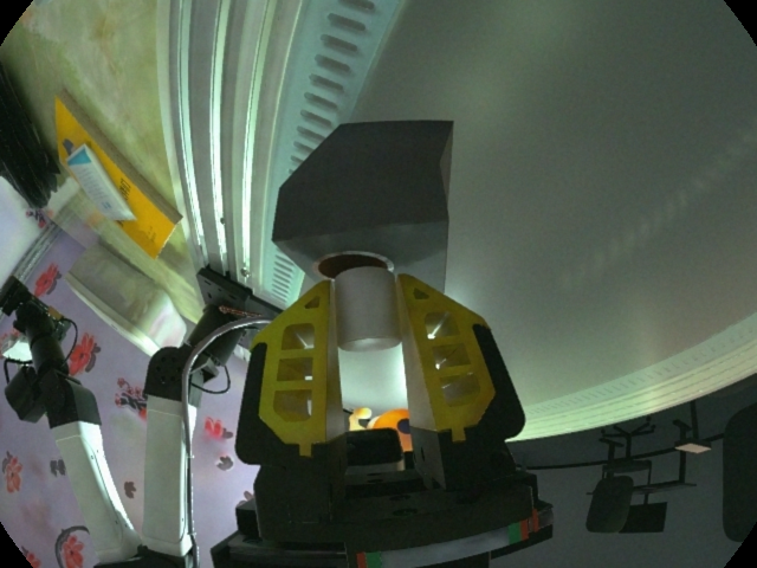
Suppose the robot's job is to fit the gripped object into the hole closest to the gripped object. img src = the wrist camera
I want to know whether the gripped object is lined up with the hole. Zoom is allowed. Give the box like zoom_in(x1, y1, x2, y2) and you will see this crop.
zoom_in(280, 230, 460, 410)
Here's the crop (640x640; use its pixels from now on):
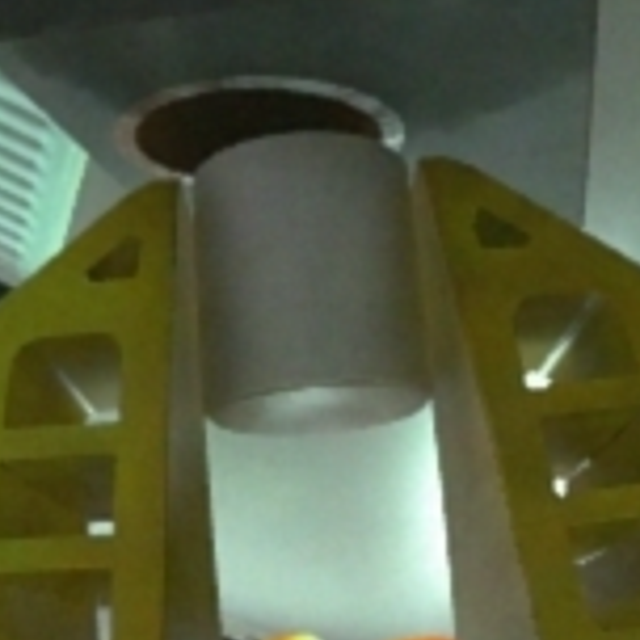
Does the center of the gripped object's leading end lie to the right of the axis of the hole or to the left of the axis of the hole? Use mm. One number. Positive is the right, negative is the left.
5
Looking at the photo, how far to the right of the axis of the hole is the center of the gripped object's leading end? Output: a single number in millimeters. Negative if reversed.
5
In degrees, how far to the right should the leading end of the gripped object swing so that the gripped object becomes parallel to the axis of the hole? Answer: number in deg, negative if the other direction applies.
3
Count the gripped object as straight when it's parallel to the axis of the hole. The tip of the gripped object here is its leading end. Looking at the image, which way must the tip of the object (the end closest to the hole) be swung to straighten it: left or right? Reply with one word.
right
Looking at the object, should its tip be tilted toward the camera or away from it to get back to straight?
toward
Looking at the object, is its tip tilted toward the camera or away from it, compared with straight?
away
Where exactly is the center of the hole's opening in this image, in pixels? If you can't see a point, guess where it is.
(258,141)
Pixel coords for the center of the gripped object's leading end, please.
(300,182)
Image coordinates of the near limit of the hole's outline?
(255,87)
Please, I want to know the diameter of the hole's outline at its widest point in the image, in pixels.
250 px
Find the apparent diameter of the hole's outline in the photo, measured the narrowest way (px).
97 px
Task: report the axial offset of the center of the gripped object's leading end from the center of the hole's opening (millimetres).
5 mm
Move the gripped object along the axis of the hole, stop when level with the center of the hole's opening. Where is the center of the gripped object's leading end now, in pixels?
(299,140)
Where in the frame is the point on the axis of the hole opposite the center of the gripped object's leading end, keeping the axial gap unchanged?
(258,182)
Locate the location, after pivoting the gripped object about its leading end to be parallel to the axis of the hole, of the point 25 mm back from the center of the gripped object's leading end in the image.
(304,408)
